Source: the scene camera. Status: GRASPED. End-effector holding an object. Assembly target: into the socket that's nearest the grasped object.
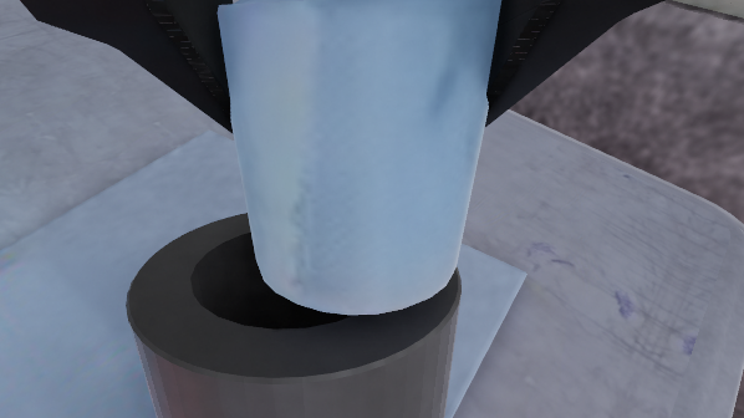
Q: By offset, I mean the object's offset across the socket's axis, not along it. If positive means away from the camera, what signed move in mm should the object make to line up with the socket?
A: +6.2 mm

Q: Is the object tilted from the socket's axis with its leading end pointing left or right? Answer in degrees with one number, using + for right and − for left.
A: 0

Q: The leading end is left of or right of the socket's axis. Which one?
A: right

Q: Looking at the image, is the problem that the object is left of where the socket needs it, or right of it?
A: It's right of it.
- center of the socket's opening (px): (293, 267)
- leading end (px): (354, 264)
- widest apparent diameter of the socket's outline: 206 px
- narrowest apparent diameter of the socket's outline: 103 px
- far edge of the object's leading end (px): (348, 224)
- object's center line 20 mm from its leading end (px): (355, 150)
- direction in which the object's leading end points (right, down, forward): [0.05, 0.87, 0.49]
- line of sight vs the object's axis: 61°
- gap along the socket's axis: 3.7 mm
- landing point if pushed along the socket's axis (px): (354, 282)
